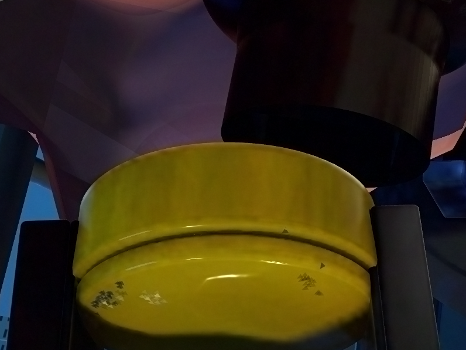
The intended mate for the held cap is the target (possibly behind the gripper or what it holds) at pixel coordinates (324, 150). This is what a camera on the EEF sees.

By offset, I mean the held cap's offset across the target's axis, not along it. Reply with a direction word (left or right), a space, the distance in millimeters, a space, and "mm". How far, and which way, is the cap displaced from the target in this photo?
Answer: left 12 mm
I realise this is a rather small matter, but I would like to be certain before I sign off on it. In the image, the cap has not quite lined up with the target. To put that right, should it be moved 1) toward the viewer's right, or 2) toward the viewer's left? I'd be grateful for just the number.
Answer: 1
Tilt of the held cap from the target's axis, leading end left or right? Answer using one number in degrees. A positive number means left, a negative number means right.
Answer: 10.0
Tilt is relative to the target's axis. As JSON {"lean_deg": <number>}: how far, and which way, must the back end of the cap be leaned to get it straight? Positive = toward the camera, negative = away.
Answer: {"lean_deg": -12.8}
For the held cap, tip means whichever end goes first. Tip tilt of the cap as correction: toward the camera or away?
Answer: As correction, the tip should be tilted 12.8° toward the camera.
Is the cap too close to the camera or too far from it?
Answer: Too close
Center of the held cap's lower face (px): (229, 224)
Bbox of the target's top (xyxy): [221, 103, 430, 188]
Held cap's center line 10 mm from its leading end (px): (229, 291)
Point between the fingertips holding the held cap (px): (228, 239)
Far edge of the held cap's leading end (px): (229, 284)
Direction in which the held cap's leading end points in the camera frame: [-0.03, -0.86, 0.51]
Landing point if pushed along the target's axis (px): (249, 119)
